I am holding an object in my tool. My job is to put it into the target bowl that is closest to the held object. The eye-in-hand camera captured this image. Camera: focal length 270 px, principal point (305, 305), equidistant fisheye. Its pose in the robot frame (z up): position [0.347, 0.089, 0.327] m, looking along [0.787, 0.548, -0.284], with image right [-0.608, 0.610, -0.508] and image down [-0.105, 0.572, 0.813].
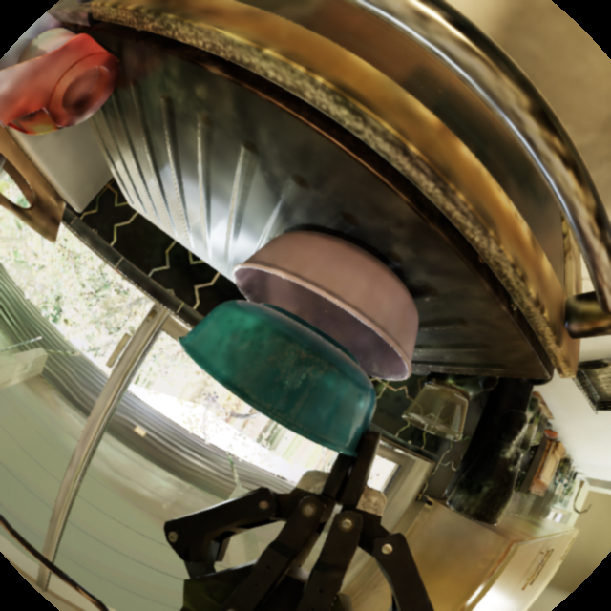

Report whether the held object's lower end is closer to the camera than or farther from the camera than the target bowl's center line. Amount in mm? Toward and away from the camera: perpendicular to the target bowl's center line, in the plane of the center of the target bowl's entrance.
Hard to tell from this view: somewhere between 4.0 mm closer and 7.0 mm farther. I'd look again from closer, or from another side.

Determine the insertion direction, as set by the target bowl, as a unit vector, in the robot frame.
[0.00, 0.00, -1.00]

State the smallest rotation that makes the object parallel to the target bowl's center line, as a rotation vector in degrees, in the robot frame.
[0, -2, 0]

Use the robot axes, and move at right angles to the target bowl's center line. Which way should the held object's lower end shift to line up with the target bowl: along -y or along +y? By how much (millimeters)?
+y, 1.7 mm

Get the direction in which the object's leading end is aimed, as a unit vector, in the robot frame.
[-0.03, 0.01, -1.00]

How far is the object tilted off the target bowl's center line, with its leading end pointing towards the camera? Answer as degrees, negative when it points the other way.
1

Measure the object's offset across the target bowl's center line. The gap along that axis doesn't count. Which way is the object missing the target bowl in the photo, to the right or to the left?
It's missing it to the left.

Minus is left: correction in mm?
1.7 mm

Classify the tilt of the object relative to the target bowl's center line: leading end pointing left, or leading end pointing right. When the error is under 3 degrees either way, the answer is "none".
none

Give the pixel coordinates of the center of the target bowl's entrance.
(315, 330)

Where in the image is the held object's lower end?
(308, 337)

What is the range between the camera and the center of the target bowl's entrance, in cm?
15.6 cm

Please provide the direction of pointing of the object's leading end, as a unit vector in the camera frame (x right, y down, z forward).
[0.53, -0.81, 0.27]

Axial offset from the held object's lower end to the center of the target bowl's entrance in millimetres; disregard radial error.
5.6 mm

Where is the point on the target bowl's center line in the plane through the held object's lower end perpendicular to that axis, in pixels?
(311, 338)

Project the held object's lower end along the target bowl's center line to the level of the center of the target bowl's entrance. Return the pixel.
(313, 329)

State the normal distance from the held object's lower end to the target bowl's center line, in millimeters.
1.8 mm
